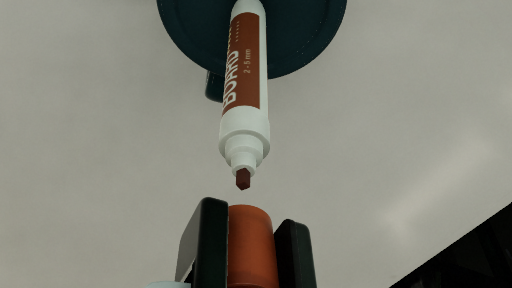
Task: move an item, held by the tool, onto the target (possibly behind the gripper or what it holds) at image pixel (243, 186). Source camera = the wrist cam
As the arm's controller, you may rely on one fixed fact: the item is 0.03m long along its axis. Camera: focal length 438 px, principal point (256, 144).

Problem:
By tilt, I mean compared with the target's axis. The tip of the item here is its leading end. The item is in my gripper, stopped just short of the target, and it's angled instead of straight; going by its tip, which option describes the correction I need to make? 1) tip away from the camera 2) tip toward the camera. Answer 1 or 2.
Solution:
2
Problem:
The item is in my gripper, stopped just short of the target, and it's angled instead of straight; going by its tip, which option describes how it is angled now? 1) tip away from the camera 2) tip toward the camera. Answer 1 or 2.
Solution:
1
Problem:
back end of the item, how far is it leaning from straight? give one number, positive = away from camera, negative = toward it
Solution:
-5°
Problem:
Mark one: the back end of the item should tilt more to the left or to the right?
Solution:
left
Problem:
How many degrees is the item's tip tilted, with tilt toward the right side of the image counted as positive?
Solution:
-2°
